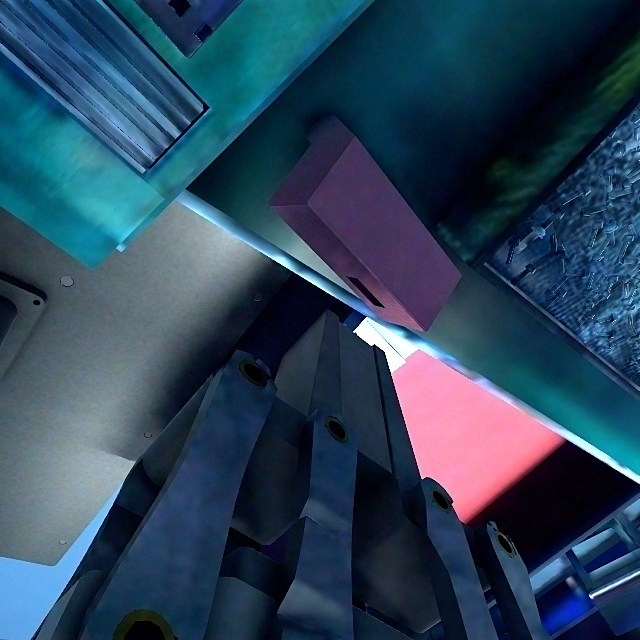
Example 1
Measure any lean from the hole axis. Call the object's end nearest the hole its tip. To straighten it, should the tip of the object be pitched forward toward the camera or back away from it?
The tip should be pitched back away from the camera.
